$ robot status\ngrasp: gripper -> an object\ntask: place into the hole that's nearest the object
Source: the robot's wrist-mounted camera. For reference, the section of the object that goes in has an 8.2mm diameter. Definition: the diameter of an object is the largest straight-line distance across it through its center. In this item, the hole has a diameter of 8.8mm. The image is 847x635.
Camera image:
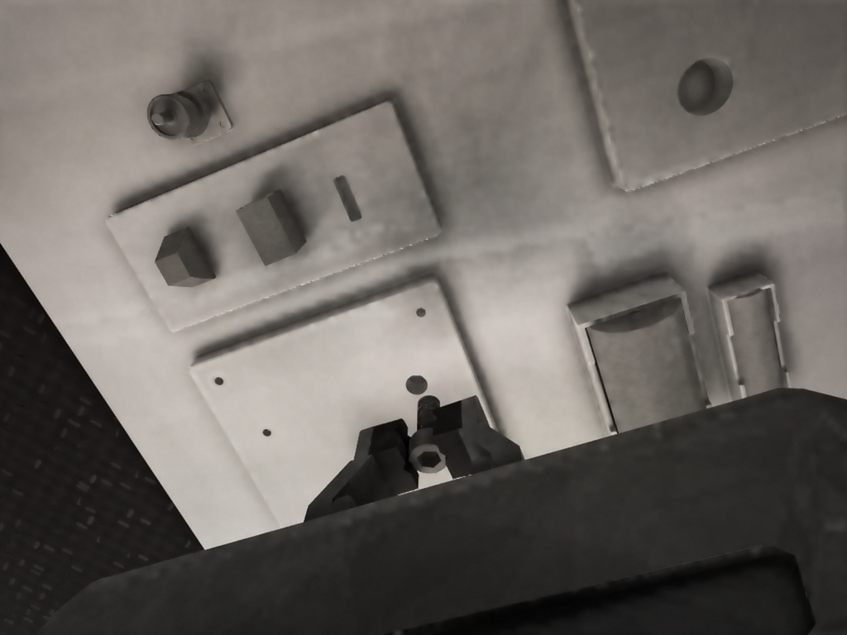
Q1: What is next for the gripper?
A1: Swing the object's back end 3 degrees left and 7 degrees towards the camera, pivoting on its leading end. Move the object 5.3 mm left and 8.4 mm away from the camera. Then slide it straight in.
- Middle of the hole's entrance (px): (416, 385)
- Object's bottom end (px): (428, 403)
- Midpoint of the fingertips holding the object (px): (426, 426)
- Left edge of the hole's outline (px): (405, 383)
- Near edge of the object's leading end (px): (429, 394)
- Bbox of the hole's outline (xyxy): [405, 375, 427, 394]
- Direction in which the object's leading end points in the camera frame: [0.00, -0.49, 0.87]
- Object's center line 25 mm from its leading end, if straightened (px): (425, 444)
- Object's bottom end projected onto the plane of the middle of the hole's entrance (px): (431, 368)
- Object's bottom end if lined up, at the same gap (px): (412, 421)
